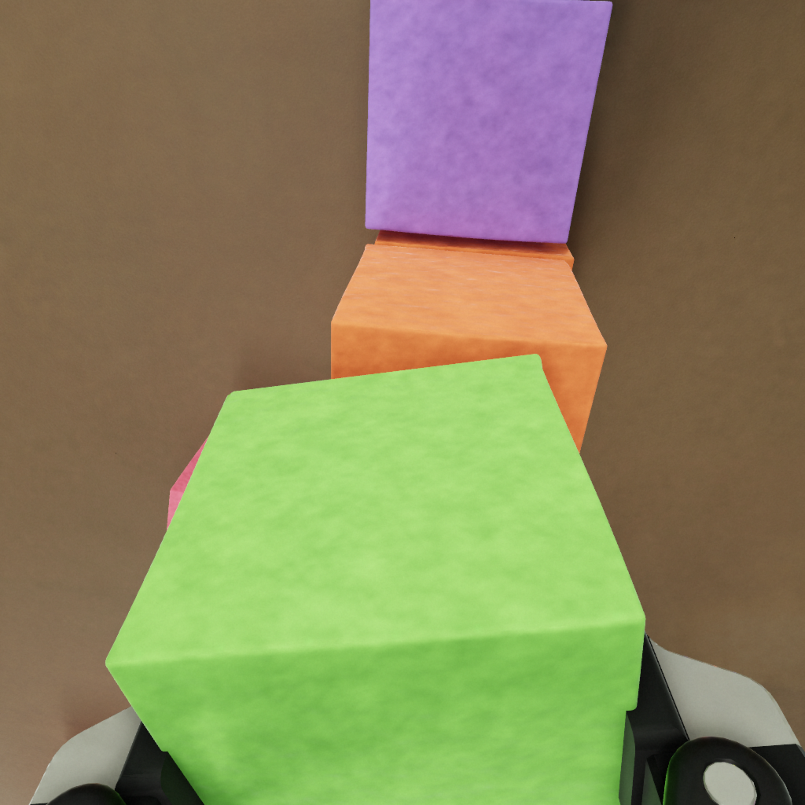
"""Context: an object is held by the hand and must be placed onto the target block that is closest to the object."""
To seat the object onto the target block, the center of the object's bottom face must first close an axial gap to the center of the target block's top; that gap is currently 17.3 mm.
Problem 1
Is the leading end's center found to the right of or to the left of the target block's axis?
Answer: Left
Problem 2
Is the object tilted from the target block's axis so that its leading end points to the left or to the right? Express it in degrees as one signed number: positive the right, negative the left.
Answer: -3.9
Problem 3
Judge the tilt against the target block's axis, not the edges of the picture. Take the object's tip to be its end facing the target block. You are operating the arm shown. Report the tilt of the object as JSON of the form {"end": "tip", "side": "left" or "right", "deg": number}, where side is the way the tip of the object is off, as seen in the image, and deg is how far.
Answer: {"end": "tip", "side": "left", "deg": 3.9}
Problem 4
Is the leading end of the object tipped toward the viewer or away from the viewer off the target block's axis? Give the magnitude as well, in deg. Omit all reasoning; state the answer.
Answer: 1.8° toward
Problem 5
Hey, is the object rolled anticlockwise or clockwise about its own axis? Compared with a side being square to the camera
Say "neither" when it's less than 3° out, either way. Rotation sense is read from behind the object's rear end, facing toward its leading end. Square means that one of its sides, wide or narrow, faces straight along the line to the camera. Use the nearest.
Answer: Anticlockwise
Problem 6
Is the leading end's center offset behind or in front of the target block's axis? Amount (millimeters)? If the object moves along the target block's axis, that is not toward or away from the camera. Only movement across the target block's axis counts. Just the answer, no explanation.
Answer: 0.3 mm behind
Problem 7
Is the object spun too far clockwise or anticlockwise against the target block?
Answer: anticlockwise
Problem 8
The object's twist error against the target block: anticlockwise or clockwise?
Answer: The twist error is anticlockwise.
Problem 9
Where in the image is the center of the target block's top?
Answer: (453, 448)
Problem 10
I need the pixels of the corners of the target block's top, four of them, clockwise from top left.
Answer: (328, 320), (610, 344), (556, 554), (328, 532)
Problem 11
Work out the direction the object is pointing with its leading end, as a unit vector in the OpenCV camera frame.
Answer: [0.00, -0.53, 0.85]
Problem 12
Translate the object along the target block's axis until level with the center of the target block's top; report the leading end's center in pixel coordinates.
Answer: (408, 447)
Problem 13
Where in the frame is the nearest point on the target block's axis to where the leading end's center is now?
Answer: (453, 492)
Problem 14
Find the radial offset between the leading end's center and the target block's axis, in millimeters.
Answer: 11.1
